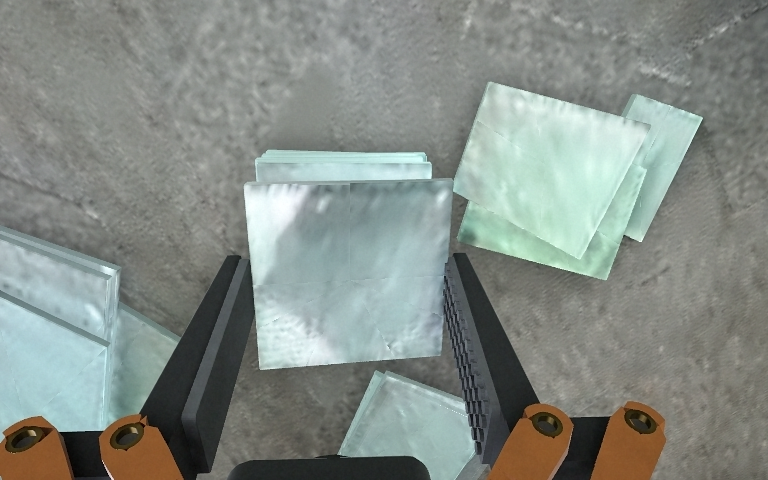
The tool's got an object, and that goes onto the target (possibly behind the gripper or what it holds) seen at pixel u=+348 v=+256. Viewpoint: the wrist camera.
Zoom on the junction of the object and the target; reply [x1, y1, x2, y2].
[120, 80, 470, 430]
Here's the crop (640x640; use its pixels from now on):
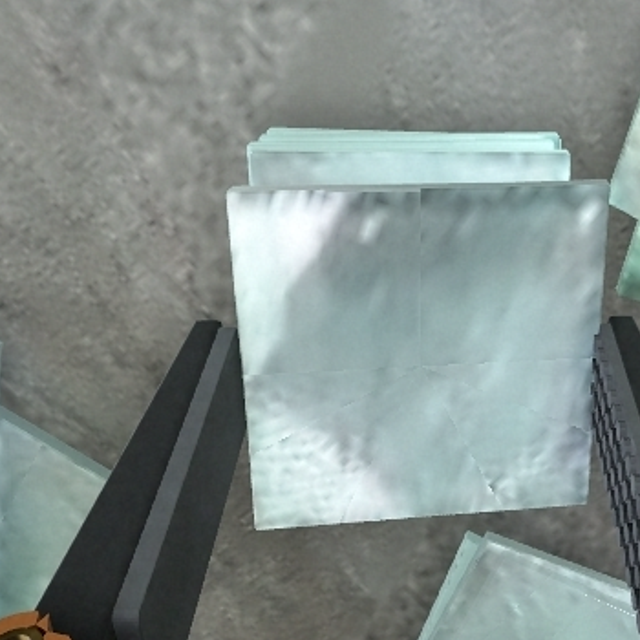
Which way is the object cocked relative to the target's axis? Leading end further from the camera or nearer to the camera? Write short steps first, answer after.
Leading end at [421, 360]
10 mm back along its center line: [419, 386]
If it were straight, that would be at [420, 383]
The difference has a component of 2.9 px further from the camera
At about 5.24 px/mm, that's 2.9 / 5.24 = 0.6 mm
Its tail end leans asin(0.6 / 10) = 3° that way, so its leading end points nearer to the camera
Answer: Nearer
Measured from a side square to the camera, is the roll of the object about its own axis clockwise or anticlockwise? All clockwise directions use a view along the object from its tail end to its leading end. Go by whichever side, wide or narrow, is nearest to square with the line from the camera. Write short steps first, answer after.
Across its leading end, its midline runs from [244, 361] to [594, 359]
Square to the camera, that would run from [243, 353] to [593, 367]
So it's rolled about 3° anticlockwise
Answer: Anticlockwise
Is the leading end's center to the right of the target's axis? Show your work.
Leading end at [421, 360], target at [417, 323]
Gap along the axis ≈ 18.5 mm
Pushed straight on, it lands at [421, 323]
Its miss has a component of 3.7 px to the right
Scale that way ≈ 4.93 px/mm
Offset = 3.7 / 4.93 = 0.8 mm
Answer: Yes
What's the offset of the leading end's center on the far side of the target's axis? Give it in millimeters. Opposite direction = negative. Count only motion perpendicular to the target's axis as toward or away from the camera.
0.1
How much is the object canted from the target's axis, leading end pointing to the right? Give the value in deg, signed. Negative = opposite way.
1
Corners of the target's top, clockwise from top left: [247, 151], [578, 151], [563, 472], [272, 478]
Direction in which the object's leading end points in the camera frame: [-0.04, -0.38, 0.92]
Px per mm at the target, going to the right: 4.9
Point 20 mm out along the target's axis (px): [416, 363]
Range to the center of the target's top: 18.3 cm
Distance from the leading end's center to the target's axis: 0.8 mm
